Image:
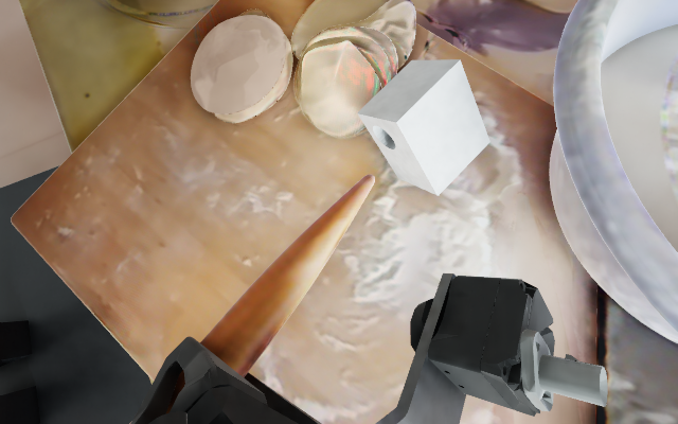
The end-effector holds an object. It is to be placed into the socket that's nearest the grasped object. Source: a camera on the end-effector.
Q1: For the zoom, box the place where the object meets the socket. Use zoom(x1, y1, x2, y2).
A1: zoom(280, 70, 470, 260)
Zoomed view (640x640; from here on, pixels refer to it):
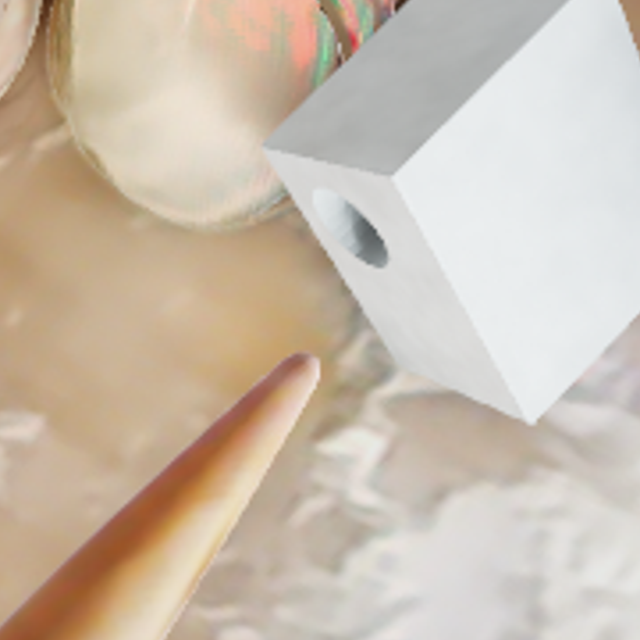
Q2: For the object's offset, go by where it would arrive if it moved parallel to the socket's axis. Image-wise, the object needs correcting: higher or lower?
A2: Higher
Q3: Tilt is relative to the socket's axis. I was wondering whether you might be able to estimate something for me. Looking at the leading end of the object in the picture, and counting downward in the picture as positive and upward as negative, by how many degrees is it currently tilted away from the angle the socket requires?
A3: -5°
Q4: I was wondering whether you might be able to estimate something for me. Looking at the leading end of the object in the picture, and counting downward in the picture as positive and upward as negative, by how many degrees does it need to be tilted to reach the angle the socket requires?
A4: +5°
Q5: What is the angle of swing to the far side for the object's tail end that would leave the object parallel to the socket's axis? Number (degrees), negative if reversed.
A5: 10
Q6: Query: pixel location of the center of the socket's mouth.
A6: (350, 229)
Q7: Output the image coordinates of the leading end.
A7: (311, 358)
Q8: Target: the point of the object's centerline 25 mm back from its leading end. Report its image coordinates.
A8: (221, 468)
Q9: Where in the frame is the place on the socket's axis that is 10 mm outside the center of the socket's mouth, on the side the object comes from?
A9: (309, 270)
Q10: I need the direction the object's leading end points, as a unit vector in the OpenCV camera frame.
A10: [0.61, -0.74, 0.28]
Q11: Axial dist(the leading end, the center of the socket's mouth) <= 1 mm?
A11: no
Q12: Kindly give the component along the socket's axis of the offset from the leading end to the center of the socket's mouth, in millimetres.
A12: 19.6
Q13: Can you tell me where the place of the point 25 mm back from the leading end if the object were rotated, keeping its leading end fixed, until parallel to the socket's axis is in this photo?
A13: (206, 463)
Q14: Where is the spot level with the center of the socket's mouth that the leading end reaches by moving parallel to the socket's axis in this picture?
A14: (390, 278)
